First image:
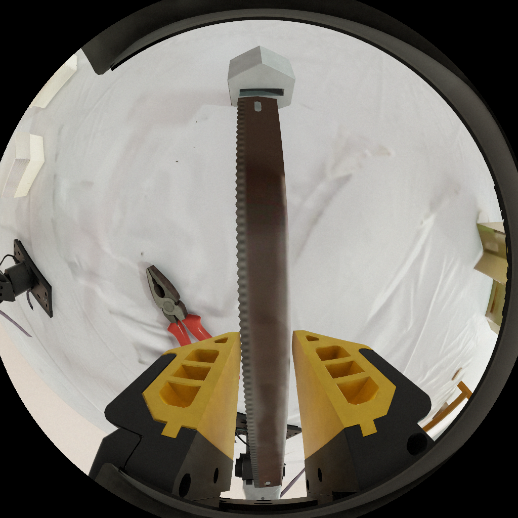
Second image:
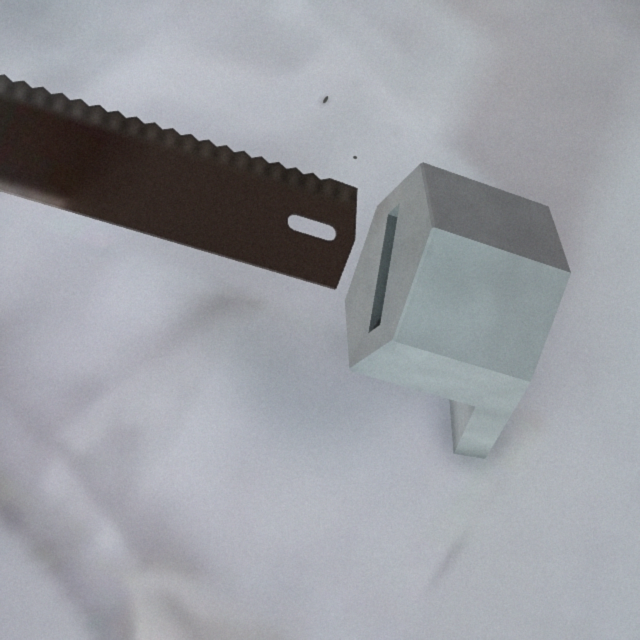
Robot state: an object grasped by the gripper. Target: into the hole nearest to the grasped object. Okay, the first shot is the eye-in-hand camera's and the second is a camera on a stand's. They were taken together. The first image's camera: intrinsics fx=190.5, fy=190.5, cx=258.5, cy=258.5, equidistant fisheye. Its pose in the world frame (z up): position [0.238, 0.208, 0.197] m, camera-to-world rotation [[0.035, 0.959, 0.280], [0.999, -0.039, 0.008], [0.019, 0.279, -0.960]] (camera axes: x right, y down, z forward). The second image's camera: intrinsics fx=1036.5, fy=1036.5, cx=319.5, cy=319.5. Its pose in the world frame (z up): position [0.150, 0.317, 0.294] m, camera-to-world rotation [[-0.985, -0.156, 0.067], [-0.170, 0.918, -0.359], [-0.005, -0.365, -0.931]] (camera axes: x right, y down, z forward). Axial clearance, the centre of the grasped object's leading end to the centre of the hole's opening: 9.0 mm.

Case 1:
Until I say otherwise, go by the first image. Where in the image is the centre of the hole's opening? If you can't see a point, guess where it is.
[261, 92]

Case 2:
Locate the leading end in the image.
[257, 96]

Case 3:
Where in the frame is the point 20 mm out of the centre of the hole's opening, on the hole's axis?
[263, 108]

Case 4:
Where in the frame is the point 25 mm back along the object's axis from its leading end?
[258, 121]

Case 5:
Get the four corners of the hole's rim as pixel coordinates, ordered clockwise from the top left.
[238, 89], [284, 88], [283, 95], [239, 96]

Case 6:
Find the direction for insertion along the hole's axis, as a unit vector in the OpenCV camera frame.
[-0.04, -1.00, 0.08]

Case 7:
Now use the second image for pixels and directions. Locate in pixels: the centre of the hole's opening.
[384, 267]

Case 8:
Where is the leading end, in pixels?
[354, 240]

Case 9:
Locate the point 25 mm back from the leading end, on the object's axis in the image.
[251, 209]

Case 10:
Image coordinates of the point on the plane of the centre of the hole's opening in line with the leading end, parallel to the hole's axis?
[389, 252]

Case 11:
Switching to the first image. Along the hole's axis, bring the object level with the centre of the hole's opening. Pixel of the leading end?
[256, 89]

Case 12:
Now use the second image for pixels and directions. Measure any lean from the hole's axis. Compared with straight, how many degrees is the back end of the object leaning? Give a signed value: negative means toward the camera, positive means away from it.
+2.8°

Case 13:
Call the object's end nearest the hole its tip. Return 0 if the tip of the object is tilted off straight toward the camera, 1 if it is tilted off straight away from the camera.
0

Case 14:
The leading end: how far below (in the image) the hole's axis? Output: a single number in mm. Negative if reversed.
-4

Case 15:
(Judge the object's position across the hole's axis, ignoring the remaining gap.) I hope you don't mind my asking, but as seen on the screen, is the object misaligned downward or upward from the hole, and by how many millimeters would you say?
Upward, 4 mm

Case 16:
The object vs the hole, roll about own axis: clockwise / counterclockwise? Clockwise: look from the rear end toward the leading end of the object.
clockwise

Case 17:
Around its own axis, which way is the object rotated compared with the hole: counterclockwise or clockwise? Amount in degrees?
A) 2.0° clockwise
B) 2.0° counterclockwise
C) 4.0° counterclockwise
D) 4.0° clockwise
D

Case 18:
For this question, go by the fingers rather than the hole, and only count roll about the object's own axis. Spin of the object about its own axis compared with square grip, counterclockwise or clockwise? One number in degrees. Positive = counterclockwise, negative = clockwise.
-5.5

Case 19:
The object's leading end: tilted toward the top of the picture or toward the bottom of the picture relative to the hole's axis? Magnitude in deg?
0.8° up

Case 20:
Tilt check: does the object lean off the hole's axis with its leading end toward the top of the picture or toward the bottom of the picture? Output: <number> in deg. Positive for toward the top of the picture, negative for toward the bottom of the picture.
+0.8

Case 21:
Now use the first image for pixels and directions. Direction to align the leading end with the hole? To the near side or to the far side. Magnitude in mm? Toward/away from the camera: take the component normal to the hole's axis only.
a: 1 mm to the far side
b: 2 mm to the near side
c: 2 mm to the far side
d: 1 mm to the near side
c
